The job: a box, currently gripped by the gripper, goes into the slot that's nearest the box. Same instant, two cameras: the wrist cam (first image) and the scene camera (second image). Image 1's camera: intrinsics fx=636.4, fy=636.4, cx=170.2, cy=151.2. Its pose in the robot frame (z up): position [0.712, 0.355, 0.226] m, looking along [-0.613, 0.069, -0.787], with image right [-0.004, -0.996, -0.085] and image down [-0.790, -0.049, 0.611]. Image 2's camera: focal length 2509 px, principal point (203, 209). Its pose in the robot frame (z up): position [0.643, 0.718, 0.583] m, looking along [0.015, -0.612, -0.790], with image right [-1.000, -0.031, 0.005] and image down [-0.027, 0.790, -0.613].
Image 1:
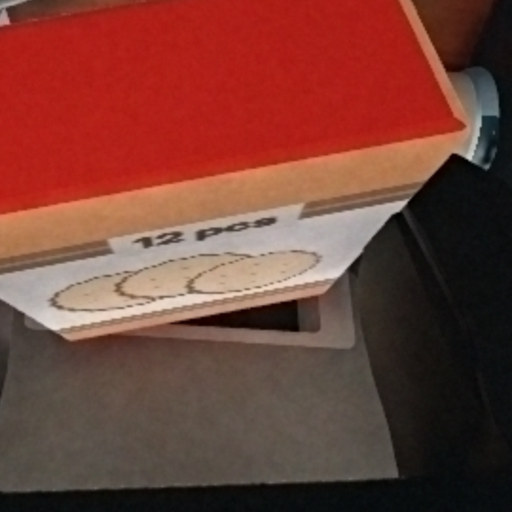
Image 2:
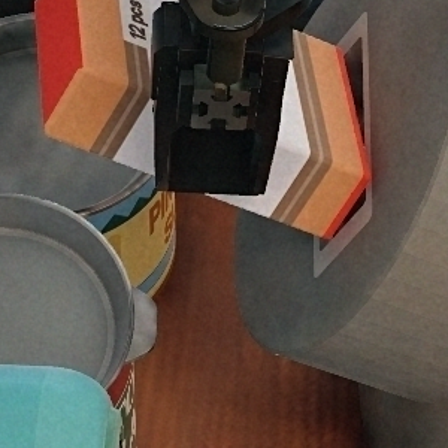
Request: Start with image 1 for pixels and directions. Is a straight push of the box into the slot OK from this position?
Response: Not yet. Twist the box 14° clockwise, as seen from its tail end. Then push it straight in.
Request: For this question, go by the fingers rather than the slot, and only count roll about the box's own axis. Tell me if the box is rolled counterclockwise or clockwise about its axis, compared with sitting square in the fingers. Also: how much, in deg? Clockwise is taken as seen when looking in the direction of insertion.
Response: 8° counterclockwise
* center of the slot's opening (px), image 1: (185, 271)
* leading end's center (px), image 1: (185, 268)
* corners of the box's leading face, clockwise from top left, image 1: (52, 243), (299, 198), (325, 294), (62, 343)
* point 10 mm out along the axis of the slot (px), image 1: (184, 258)
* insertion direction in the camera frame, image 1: [0.05, 0.40, 0.92]
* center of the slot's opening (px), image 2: (340, 142)
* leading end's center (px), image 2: (337, 142)
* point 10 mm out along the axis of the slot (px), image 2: (302, 127)
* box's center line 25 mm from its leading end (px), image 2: (241, 105)
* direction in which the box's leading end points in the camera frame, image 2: [0.87, 0.32, 0.38]
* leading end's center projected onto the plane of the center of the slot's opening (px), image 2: (339, 143)
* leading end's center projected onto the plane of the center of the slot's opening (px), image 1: (185, 269)
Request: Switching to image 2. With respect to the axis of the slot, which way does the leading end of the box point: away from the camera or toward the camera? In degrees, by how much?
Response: 0°
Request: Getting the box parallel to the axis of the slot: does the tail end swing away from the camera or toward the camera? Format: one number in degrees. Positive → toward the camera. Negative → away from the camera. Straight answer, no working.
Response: 0
